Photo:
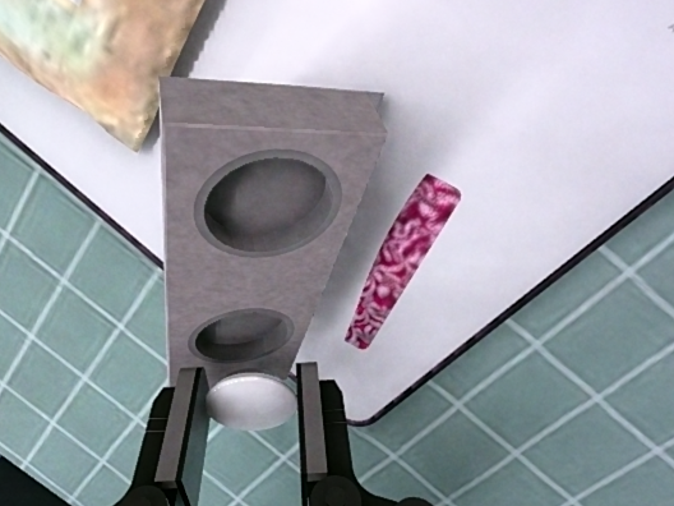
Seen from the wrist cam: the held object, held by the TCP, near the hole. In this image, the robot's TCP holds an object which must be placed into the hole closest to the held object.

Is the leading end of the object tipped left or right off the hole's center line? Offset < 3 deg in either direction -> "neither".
Right
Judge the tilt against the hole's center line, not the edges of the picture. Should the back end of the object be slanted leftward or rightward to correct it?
It should be slanted rightward.
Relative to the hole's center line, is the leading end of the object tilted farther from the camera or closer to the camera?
Farther
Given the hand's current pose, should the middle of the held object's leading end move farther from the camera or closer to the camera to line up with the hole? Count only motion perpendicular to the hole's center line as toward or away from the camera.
Closer
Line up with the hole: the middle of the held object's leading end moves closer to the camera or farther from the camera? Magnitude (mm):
8.6 mm closer
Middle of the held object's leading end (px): (252, 385)
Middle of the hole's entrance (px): (242, 338)
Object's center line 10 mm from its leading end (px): (251, 413)
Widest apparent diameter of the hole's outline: 94 px
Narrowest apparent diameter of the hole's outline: 45 px
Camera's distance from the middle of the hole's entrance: 15.5 cm
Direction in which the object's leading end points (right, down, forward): [-0.05, -0.67, 0.74]
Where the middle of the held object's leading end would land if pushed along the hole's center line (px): (246, 349)
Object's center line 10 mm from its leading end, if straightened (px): (257, 415)
